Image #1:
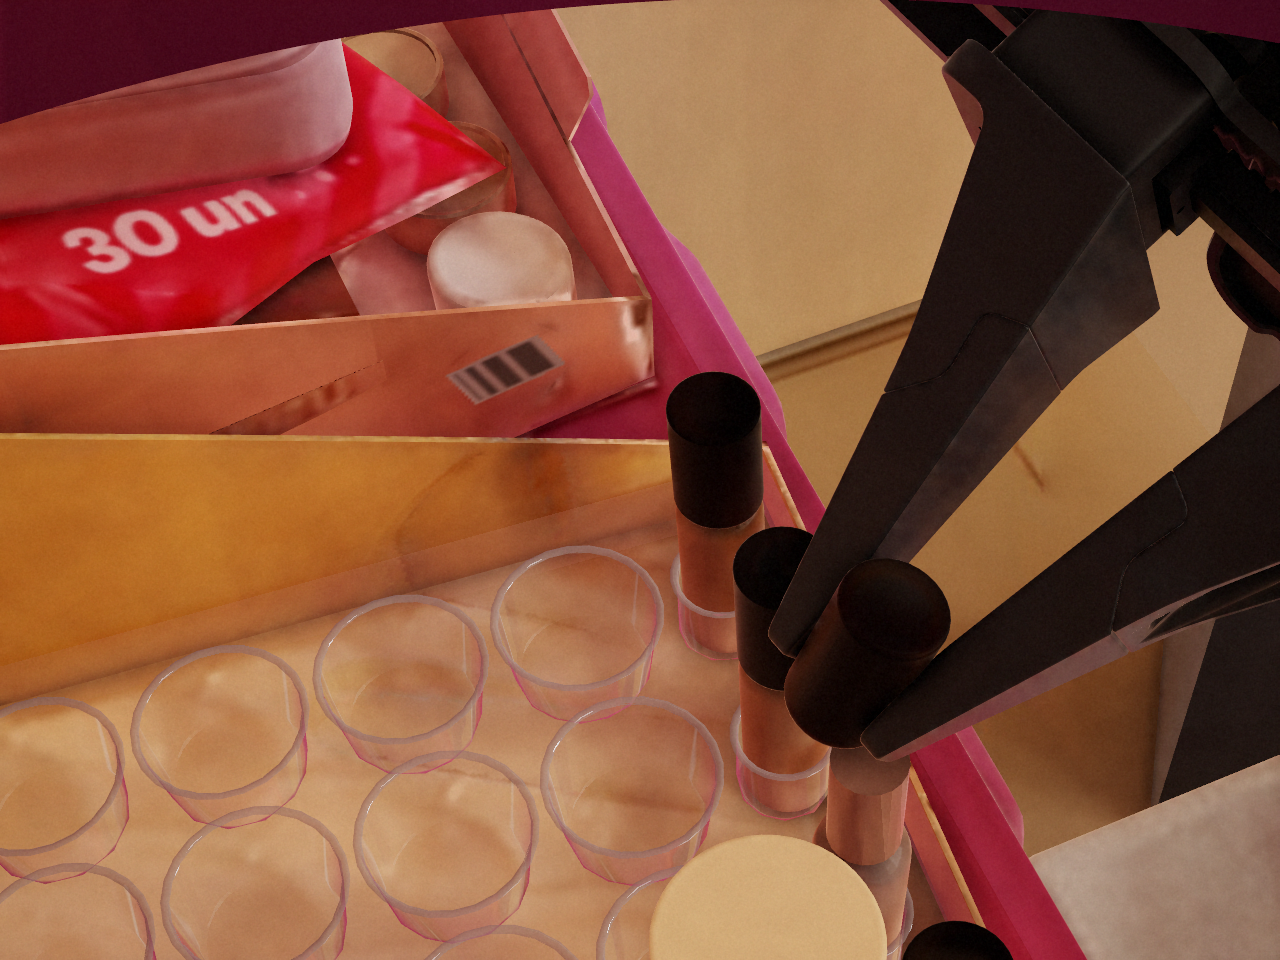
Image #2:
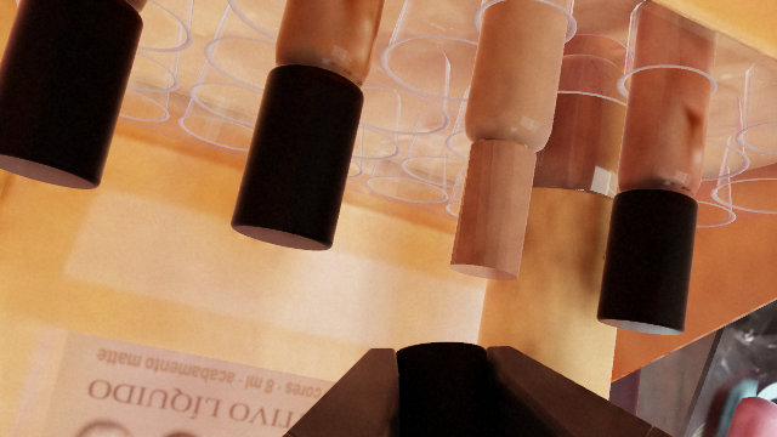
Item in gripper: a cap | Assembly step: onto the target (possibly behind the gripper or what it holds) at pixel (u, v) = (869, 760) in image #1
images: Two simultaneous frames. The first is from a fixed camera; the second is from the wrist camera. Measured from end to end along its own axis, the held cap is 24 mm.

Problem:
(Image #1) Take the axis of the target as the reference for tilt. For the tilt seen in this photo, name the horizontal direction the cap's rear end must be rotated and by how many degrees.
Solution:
Left, 16°
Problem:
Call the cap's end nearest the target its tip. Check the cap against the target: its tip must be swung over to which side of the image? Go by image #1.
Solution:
Right
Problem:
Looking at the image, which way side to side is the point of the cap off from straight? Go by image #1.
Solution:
Left
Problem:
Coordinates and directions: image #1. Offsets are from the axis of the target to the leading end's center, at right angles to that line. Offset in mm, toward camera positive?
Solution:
-0.9 mm
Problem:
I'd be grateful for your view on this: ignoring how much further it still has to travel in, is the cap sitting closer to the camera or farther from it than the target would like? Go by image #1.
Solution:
farther
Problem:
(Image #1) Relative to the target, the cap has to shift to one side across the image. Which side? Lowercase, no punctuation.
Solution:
right
